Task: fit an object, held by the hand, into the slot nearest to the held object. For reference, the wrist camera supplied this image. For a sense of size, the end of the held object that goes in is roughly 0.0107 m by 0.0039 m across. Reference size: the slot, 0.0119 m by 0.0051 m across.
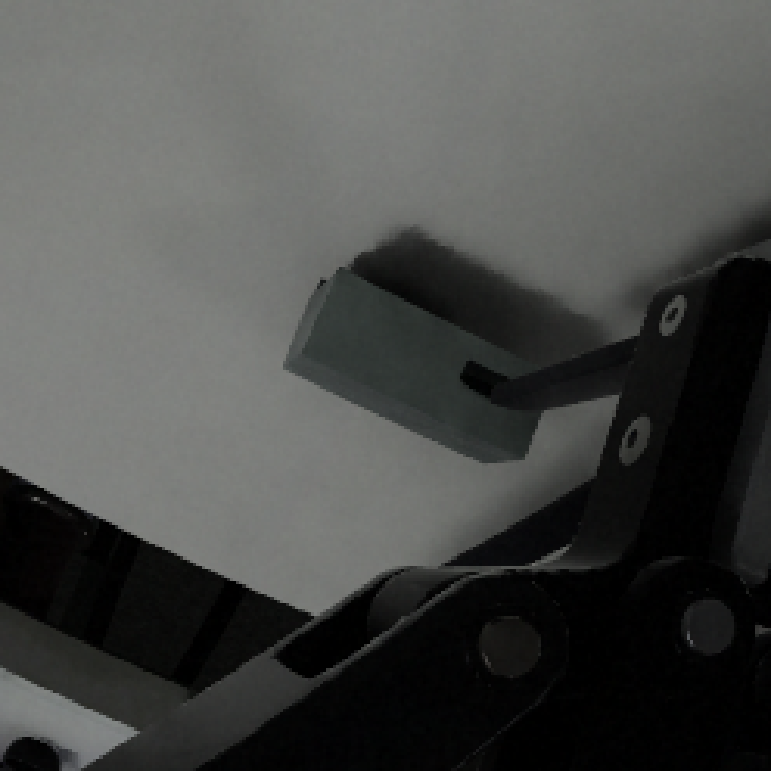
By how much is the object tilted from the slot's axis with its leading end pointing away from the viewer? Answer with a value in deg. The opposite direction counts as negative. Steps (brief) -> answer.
Leading end at (513, 400)
30 mm back along its center line: (589, 380)
If it were straight, that would be at (574, 384)
The difference has a component of 15.1 px away from the viewer
At about 5.94 px/mm, that's 15.1 / 5.94 = 2.5 mm
Its tail end leans asin(2.5 / 30) = 5° that way, so its leading end points toward the viewer
=> -5

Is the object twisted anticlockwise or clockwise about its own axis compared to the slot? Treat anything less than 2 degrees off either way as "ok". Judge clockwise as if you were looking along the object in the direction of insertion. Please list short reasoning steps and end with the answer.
Across its leading end, its midline runs from (512, 411) to (514, 390)
Matched to the slot, that would run from (509, 410) to (516, 391)
So it's rolled about 16° anticlockwise
=> anticlockwise

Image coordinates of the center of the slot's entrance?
(491, 384)

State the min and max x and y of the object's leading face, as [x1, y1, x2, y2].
[487, 387, 538, 412]

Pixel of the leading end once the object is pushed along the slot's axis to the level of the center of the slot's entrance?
(497, 404)
